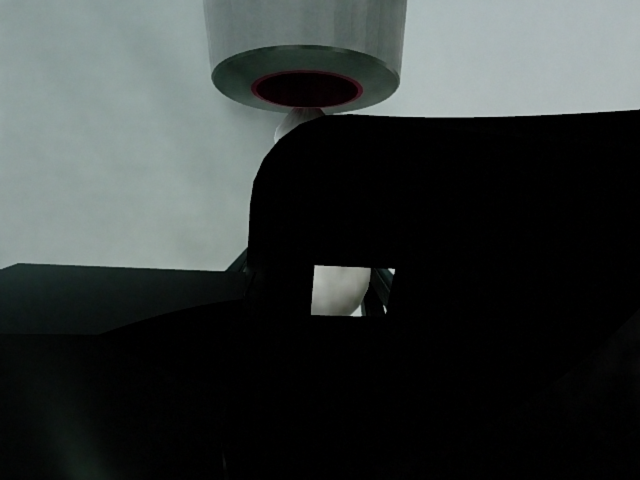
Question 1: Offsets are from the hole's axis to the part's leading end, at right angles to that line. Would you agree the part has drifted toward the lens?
No

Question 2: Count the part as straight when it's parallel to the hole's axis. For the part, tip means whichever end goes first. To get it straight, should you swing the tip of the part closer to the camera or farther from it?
farther

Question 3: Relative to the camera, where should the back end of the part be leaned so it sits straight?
Toward the camera
